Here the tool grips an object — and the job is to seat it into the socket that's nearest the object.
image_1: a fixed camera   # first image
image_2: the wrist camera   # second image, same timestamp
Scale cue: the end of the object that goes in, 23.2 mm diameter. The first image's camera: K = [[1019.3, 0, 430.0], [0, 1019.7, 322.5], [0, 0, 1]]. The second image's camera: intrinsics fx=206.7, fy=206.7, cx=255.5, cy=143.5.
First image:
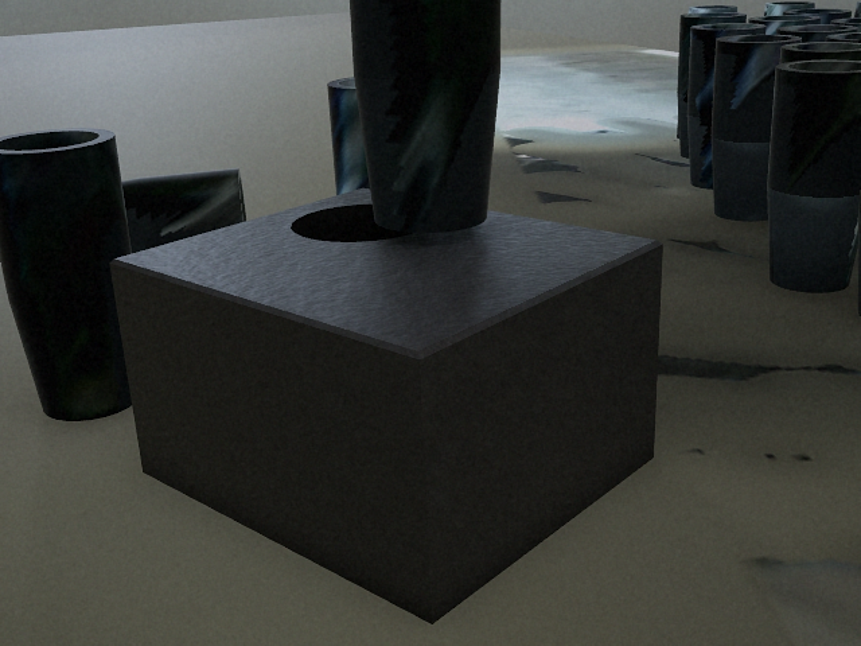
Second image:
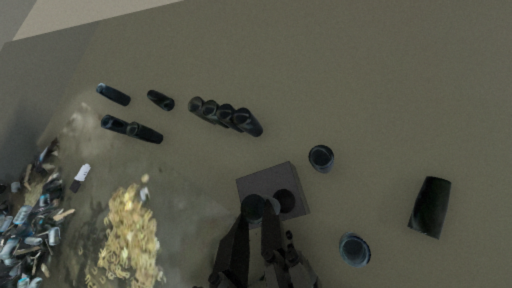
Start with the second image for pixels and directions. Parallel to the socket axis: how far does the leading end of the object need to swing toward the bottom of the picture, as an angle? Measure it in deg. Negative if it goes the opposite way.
1
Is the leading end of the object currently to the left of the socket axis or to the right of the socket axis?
Left
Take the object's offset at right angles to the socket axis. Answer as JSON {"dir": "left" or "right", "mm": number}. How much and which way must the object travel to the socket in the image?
{"dir": "right", "mm": 12.3}
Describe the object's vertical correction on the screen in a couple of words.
Move it up
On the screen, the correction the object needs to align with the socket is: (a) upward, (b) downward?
(a) upward
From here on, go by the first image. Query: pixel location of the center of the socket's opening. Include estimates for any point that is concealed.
[362, 221]
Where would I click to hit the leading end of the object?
[430, 218]
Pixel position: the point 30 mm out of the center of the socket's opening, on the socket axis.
[350, 44]
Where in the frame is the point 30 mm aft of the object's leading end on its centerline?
[425, 31]
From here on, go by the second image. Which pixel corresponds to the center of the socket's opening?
[283, 201]
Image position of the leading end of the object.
[271, 207]
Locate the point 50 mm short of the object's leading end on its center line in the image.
[254, 208]
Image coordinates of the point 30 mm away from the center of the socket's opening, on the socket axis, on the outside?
[275, 200]
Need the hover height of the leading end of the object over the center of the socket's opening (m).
0.0020 m
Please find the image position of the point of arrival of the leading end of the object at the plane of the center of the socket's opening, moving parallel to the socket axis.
[272, 207]
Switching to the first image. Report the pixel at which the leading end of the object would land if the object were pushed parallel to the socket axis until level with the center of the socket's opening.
[431, 229]
